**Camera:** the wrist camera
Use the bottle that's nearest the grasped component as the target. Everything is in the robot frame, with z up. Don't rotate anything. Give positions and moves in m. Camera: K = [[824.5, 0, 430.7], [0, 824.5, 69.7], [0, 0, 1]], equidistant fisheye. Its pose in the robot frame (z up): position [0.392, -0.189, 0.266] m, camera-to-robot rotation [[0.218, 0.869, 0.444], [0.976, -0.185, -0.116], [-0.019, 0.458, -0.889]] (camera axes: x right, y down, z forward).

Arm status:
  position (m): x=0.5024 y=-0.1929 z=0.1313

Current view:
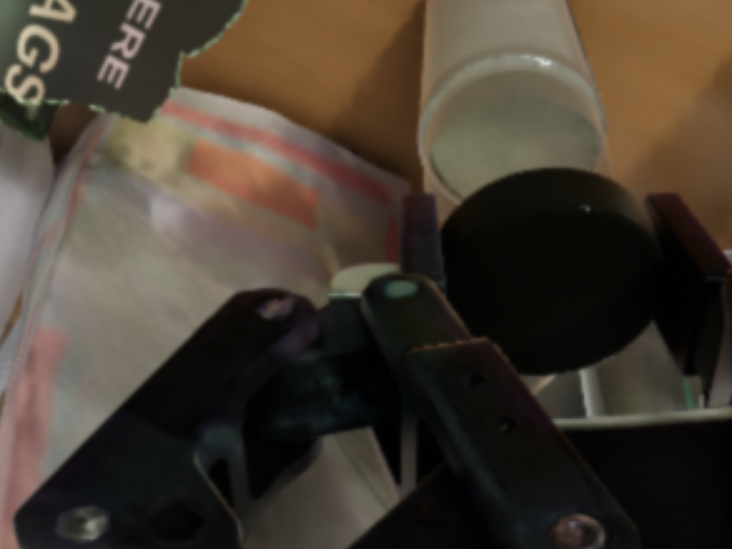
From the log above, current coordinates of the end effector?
x=0.5024 y=-0.1929 z=0.1313

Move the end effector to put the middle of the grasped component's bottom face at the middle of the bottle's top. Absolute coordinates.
x=0.4920 y=-0.1955 z=0.1030
